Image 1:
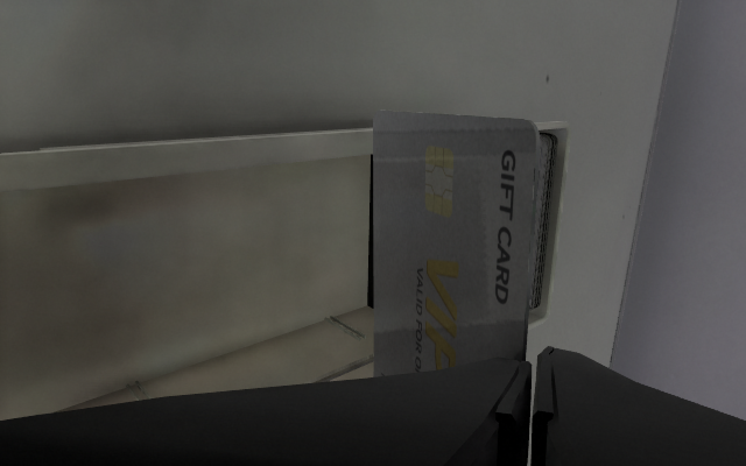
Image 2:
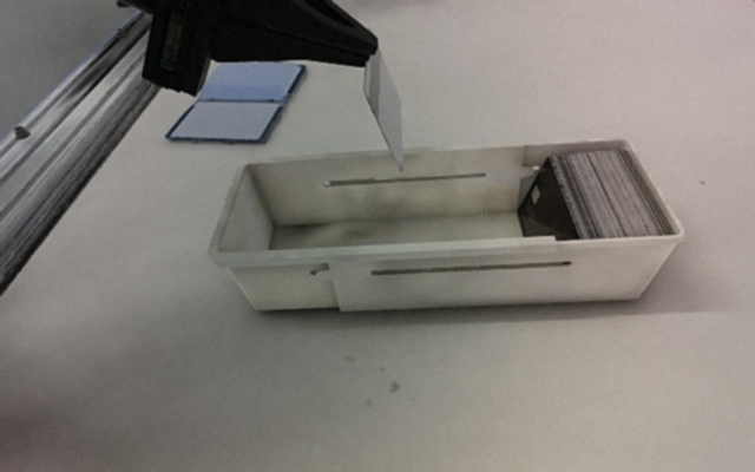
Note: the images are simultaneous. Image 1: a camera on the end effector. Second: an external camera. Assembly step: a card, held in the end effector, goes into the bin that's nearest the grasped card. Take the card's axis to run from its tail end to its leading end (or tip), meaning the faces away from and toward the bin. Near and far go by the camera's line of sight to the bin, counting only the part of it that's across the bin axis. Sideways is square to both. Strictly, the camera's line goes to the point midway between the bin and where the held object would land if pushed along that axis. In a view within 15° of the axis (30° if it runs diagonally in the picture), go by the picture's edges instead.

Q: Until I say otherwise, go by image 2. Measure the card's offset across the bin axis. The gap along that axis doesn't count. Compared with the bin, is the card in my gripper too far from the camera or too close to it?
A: It's too far from the camera.

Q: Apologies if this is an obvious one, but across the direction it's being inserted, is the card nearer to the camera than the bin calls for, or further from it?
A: further

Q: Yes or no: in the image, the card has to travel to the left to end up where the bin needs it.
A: No

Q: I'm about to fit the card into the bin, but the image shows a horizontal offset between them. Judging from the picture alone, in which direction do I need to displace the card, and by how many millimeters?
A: Right, 20 mm.

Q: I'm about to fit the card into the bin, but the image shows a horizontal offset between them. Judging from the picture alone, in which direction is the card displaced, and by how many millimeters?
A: Left, 20 mm.

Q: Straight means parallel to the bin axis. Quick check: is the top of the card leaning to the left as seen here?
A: Yes.

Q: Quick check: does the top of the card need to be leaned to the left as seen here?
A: No.

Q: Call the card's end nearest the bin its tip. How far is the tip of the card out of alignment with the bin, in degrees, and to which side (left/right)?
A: 17 degrees, right

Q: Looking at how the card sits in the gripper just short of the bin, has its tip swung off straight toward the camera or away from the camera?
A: Its tip has swung 2° toward the camera.

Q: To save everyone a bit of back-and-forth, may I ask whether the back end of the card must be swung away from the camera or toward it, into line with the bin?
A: Toward
